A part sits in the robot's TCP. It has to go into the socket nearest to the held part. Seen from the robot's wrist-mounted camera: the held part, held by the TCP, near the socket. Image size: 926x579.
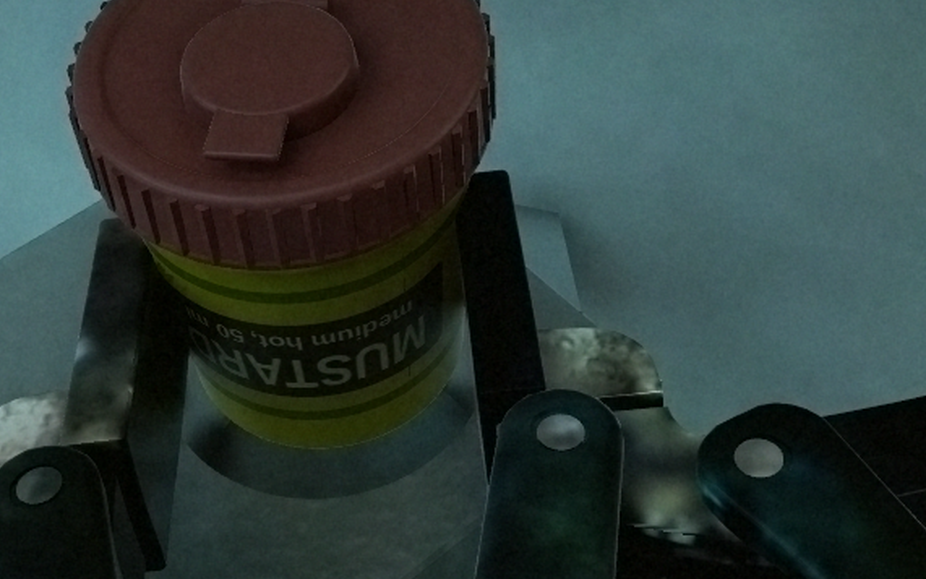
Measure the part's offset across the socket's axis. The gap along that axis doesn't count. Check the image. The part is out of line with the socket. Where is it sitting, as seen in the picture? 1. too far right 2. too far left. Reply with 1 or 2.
1
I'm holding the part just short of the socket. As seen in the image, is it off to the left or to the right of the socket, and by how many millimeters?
To the right, 1.0 mm
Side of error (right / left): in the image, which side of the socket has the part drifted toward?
Right
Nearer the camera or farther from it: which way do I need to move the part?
Nearer the camera.
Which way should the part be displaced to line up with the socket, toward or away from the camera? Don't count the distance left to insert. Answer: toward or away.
toward
